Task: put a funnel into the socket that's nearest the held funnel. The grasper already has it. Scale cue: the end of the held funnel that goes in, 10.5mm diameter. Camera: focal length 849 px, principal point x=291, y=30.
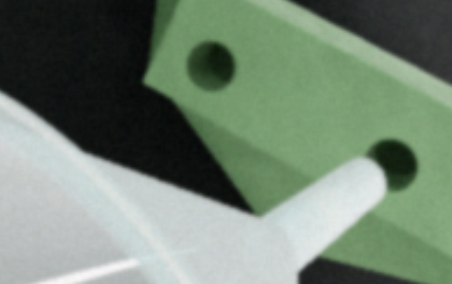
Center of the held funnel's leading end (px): x=363, y=181
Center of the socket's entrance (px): x=390, y=165
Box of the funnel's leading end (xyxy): [340, 157, 386, 205]
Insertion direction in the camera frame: [0.26, -0.09, 0.96]
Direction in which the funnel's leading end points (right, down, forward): [0.47, -0.14, 0.87]
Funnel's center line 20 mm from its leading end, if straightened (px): x=343, y=209
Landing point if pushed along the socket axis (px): x=380, y=156

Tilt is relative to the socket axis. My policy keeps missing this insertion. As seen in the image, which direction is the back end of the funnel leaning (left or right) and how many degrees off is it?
Left, 13 degrees

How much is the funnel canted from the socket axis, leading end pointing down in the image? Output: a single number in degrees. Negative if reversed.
-3

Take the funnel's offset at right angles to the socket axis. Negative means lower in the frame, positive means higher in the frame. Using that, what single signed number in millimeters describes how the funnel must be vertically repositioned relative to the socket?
-2.0 mm

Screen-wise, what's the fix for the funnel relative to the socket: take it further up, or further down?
Take it further down on the screen.
